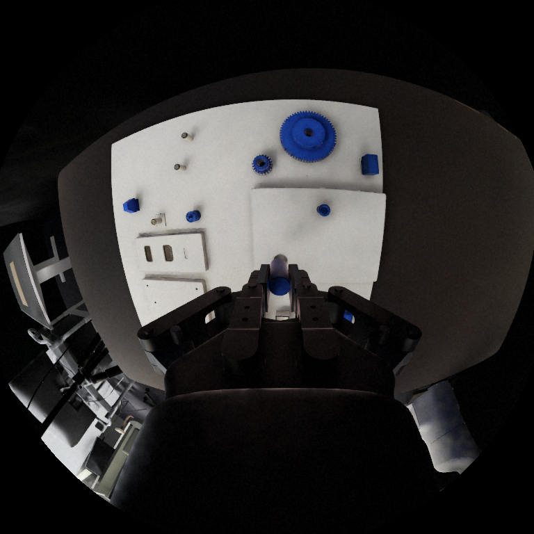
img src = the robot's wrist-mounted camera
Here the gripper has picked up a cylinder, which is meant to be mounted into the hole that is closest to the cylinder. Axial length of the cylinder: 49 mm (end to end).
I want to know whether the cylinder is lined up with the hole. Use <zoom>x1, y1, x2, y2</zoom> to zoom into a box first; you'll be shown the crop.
<zoom>240, 220, 340, 320</zoom>
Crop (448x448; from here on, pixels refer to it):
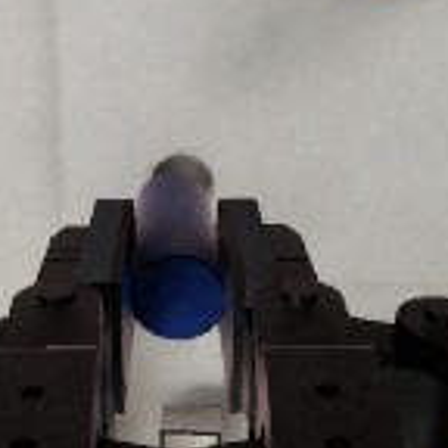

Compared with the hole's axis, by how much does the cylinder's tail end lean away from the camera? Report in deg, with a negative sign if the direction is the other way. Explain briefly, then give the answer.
Leading end at (173, 206)
30 mm back along its center line: (176, 256)
If it were straight, that would be at (163, 260)
The difference has a component of 6.1 px closer to the camera
At about 5.03 px/mm, that's 6.1 / 5.03 = 1.2 mm
Its tail end leans asin(1.2 / 30) = 2° that way, so its leading end points farther from the camera
So: -2

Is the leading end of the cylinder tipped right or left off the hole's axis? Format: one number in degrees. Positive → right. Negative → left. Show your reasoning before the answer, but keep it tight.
Leading end at (173, 206)
30 mm back along its center line: (176, 256)
If it were straight, that would be at (163, 260)
The difference has a component of 11.8 px right
At about 5.47 px/mm, that's 11.8 / 5.47 = 2.2 mm
Its tail end leans asin(2.2 / 30) = 4° that way, so its leading end points left
So: -4

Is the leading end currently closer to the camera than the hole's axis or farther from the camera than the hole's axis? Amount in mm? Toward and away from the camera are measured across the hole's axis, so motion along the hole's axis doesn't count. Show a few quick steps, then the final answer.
Leading end at (173, 206), hole at (181, 186)
Gap along the axis ≈ 32.6 mm
Pushed straight in, it lands at (180, 162)
Its miss has a component of 23.4 px closer to the camera
Scale that way ≈ 3.79 px/mm
Offset = 23.4 / 3.79 = 6.2 mm
So: Closer, 6.2 mm

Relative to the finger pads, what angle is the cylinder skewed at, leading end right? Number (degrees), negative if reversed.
-1

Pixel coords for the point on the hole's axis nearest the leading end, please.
(174, 233)
